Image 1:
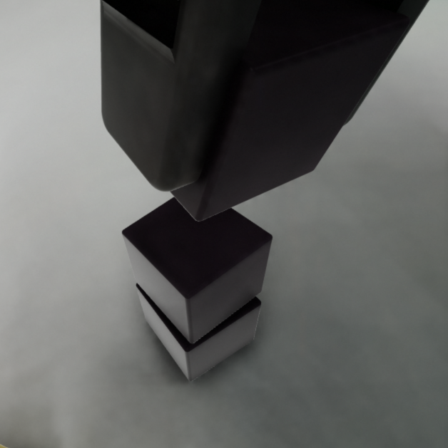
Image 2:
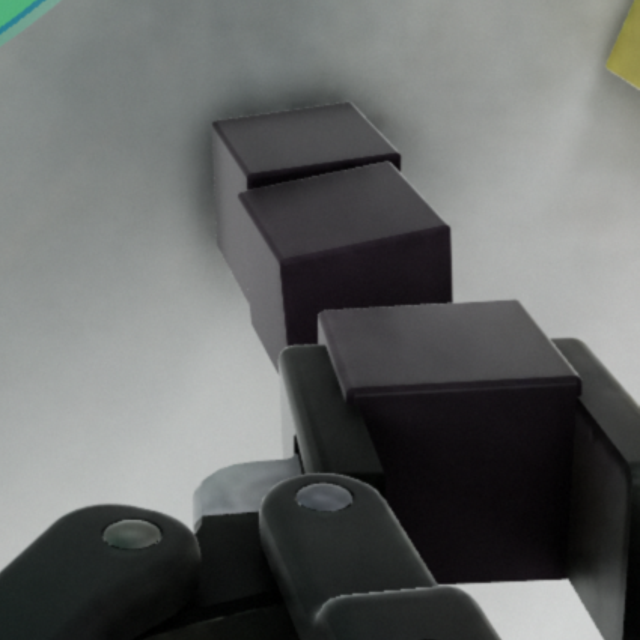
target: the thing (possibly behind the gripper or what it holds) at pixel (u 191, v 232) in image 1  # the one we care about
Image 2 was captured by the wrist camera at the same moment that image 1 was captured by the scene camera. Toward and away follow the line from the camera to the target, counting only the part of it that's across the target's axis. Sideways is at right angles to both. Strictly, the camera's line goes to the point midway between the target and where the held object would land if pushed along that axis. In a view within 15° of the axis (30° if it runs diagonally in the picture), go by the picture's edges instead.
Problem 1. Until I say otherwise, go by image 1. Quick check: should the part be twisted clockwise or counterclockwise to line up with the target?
counterclockwise
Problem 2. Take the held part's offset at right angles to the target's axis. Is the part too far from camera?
No
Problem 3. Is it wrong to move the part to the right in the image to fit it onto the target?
Yes
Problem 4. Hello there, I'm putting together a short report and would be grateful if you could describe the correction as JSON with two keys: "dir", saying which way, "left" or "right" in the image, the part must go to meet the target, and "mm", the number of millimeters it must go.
{"dir": "left", "mm": 4.1}
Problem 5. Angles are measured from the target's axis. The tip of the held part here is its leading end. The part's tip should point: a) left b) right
b
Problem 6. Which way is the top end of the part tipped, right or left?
It's tipped right.
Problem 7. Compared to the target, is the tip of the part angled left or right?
Left.
